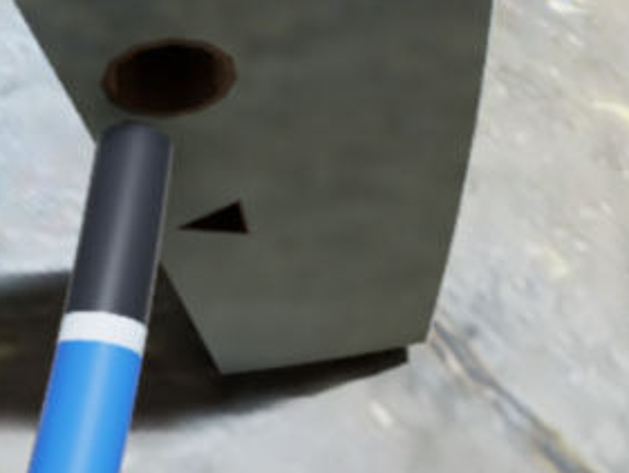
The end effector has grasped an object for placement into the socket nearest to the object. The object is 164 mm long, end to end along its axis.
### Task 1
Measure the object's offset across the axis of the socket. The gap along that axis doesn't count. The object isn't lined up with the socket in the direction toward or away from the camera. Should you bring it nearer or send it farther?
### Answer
Nearer

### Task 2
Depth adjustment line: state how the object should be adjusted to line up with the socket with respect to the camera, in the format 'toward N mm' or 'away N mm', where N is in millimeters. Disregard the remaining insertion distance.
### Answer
toward 5 mm

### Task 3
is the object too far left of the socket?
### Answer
yes

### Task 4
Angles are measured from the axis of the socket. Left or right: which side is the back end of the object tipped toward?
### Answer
Left

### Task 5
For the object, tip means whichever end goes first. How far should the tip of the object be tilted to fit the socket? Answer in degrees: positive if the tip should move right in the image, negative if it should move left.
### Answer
-9°
